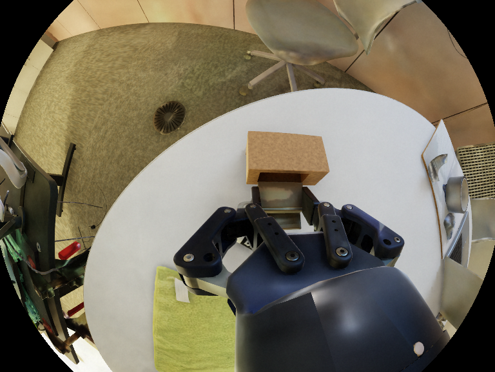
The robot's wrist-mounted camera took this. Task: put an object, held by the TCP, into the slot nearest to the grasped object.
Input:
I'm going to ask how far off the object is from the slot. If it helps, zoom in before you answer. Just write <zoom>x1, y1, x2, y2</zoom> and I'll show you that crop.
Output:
<zoom>250, 130, 370, 250</zoom>
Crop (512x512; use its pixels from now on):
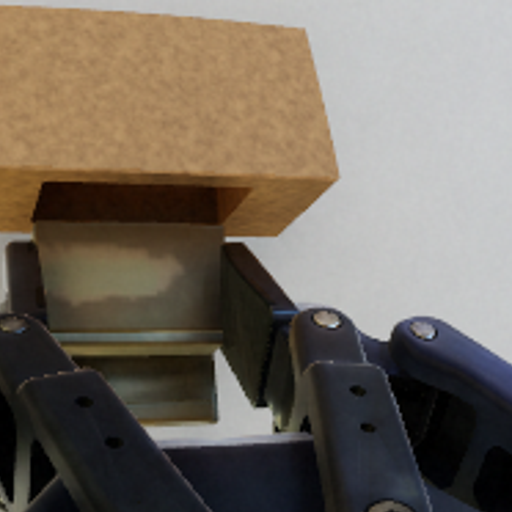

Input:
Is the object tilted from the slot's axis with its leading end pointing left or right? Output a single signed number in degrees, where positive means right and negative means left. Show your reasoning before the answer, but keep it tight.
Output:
Leading end at (123, 237)
30 mm back along its center line: (131, 365)
If it were straight, that would be at (131, 366)
The difference has a component of 0.3 px right
At about 4.6 px/mm, that's 0.3 / 4.6 = 0.1 mm
Its rear end leans asin(0.1 / 30) = 0° that way
=> 0

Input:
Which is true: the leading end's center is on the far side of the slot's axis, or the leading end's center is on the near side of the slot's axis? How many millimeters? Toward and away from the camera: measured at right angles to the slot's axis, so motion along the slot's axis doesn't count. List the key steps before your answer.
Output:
Leading end at (123, 237), slot at (139, 205)
Gap along the axis ≈ 3.5 mm
Pushed straight in, it lands at (122, 223)
Its miss has a component of 15.8 px to the far side
Scale that way ≈ 1.69 px/mm
Offset = 15.8 / 1.69 = 9.3 mm
=> Far side, 9.3 mm

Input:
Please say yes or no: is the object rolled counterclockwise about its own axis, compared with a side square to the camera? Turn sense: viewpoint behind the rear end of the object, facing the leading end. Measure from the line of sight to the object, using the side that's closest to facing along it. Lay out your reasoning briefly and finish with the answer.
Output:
Across its leading end, its midline runs from (29, 235) to (211, 238)
Square to the camera, that would run from (30, 244) to (215, 230)
So it's rolled about 13° clockwise
=> No

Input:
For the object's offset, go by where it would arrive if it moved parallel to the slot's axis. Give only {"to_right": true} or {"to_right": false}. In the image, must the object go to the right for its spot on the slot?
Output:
{"to_right": true}

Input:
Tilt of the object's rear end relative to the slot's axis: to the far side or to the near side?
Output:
Near side

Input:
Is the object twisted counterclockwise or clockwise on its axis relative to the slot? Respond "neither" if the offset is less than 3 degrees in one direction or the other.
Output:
neither

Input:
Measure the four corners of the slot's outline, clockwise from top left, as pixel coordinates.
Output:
(42, 180), (254, 187), (219, 226), (30, 222)

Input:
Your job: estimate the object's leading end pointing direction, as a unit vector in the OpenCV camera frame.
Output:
[0.00, -0.92, 0.38]

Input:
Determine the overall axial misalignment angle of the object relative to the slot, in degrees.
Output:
2 degrees

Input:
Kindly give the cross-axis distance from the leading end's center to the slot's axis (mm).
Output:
10.3 mm
